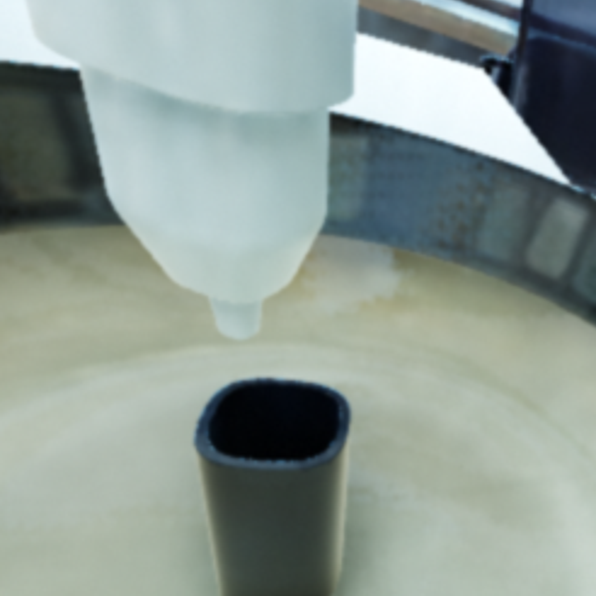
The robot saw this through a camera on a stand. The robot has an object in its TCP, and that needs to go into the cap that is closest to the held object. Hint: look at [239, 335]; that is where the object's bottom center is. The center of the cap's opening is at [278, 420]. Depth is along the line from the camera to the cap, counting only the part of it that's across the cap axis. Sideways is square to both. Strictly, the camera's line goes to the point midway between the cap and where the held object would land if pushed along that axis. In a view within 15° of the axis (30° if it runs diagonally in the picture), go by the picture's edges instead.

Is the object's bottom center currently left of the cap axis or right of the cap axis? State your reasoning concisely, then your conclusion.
Bottom at [239, 335], cap at [278, 420]
Gap along the axis ≈ 18.2 mm
Pushed straight in, it lands at [249, 455]
Its miss has a component of 30.4 px left
Scale that way ≈ 8.95 px/mm
Offset = 30.4 / 8.95 = 3.4 mm
Final answer: left
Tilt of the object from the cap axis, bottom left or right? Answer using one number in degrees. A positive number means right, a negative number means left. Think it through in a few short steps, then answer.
Bottom at [239, 335]
20 mm back along its center line: [221, 136]
If it were straight, that would be at [224, 135]
The difference has a component of 2.9 px left
At about 14.6 px/mm, that's 2.9 / 14.6 = 0.2 mm
Its tail end leans asin(0.2 / 20) = 1° that way, so its bottom points right
Final answer: 1
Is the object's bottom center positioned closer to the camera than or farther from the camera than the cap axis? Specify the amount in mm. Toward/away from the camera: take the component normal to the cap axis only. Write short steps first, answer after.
Bottom at [239, 335], cap at [278, 420]
Gap along the axis ≈ 18.2 mm
Pushed straight in, it lands at [249, 455]
Its miss has a component of 33.2 px closer to the camera
Scale that way ≈ 5.43 px/mm
Offset = 33.2 / 5.43 = 6.1 mm
Final answer: closer, 6.1 mm
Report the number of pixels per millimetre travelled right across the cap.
8.5
